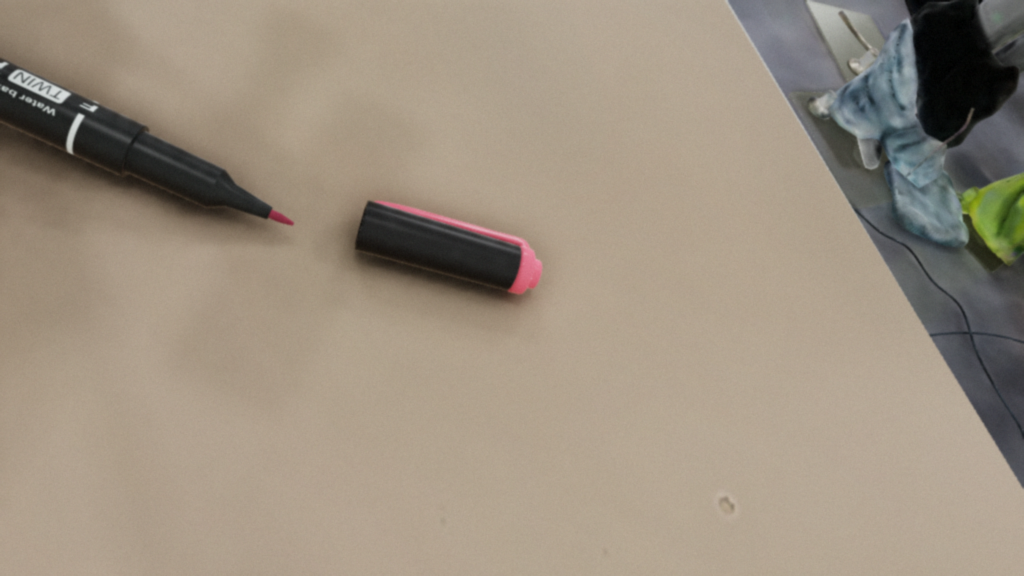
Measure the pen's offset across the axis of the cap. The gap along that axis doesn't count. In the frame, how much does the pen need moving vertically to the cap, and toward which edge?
4 mm, toward the top edge

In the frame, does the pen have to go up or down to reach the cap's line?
It has to go up in the frame.

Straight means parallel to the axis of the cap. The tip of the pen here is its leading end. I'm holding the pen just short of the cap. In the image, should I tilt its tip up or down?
Up

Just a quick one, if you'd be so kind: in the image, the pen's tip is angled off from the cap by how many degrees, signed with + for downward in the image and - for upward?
+10°
